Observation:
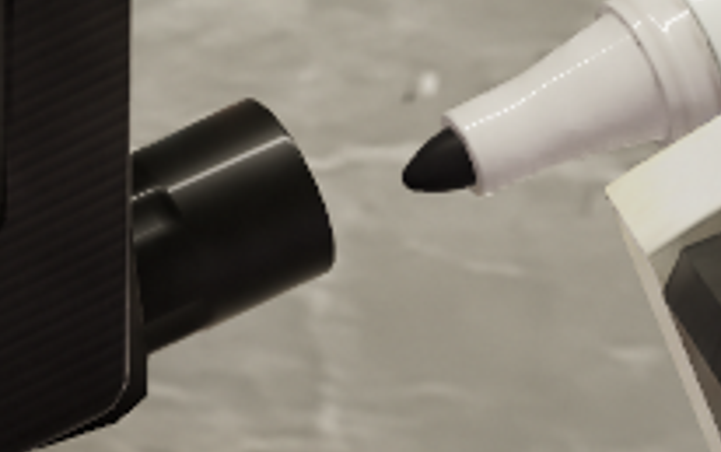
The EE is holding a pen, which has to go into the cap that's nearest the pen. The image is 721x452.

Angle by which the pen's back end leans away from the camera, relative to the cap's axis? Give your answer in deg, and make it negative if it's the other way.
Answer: -4
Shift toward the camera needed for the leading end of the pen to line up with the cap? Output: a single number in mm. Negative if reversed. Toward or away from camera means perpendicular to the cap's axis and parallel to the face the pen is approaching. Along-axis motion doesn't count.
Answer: 1.1
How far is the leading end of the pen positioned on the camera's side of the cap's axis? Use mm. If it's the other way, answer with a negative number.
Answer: -1.1
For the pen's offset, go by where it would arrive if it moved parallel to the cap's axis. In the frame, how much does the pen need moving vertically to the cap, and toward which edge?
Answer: 3.5 mm, toward the top edge
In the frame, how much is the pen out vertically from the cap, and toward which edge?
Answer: 3.5 mm, toward the bottom edge
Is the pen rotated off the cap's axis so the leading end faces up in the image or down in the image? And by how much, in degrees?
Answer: Up, 1°
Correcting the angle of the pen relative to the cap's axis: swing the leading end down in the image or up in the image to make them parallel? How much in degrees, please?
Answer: Down, 1°
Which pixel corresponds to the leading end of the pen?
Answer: (402, 183)
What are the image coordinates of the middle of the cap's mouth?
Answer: (287, 184)
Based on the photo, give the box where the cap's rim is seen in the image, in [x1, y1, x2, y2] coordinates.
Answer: [245, 108, 329, 260]
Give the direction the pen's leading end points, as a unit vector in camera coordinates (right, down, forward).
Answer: [-0.90, 0.40, -0.16]
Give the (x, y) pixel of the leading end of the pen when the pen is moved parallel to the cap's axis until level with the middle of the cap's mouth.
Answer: (304, 230)
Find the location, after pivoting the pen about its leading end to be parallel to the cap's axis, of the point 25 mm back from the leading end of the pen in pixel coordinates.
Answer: (691, 43)
